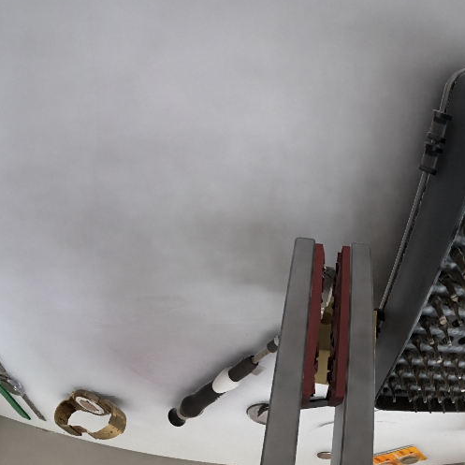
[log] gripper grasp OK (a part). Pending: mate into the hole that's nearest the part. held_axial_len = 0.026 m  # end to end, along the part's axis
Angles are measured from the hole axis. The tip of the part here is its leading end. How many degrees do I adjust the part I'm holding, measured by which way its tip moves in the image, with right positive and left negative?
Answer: -3.1°
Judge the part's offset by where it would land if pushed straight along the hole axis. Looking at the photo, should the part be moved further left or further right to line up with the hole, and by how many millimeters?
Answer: Further right, 2.4 mm
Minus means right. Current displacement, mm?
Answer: 2.4 mm
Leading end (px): (319, 315)
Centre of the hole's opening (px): (325, 318)
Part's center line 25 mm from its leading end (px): (328, 273)
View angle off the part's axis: 29.5°
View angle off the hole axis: 30.2°
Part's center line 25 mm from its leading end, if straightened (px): (333, 274)
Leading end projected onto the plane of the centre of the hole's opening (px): (318, 317)
